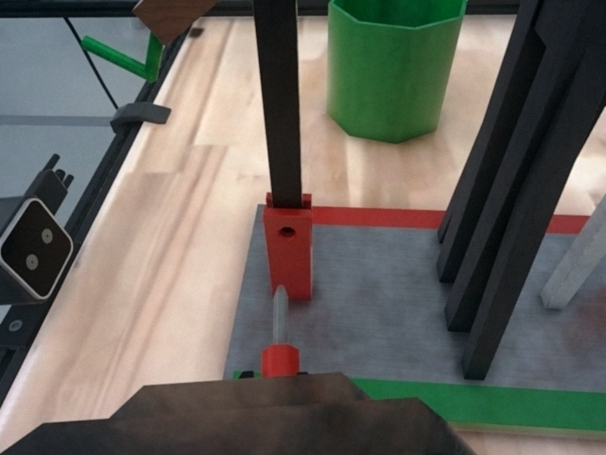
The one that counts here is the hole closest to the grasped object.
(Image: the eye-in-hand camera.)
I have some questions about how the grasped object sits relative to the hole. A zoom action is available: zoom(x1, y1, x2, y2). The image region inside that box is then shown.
zoom(150, 170, 340, 360)
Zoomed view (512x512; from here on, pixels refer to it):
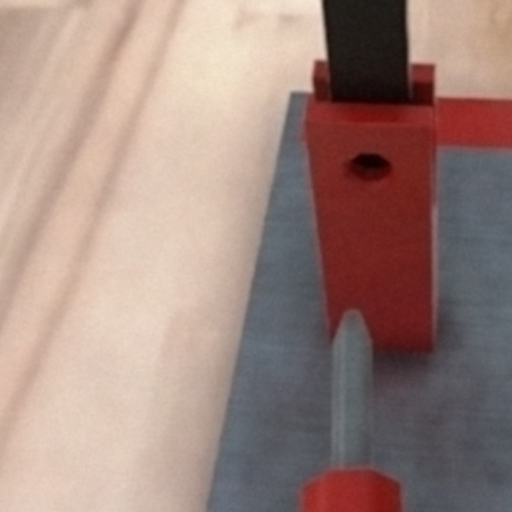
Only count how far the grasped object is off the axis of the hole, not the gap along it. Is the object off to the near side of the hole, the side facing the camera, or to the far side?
far
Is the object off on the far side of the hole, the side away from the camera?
Yes
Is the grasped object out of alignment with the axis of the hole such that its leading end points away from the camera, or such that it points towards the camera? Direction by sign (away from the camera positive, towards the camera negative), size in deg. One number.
4
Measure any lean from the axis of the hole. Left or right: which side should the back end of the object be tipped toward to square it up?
Left
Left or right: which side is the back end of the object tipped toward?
Right
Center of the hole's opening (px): x=369, y=171
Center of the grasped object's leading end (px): x=352, y=312
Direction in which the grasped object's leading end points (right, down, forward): [-0.04, -0.69, 0.72]
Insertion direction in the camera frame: [0.07, -0.73, 0.68]
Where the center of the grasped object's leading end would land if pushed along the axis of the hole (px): x=369, y=183
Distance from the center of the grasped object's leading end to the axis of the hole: 3.2 mm
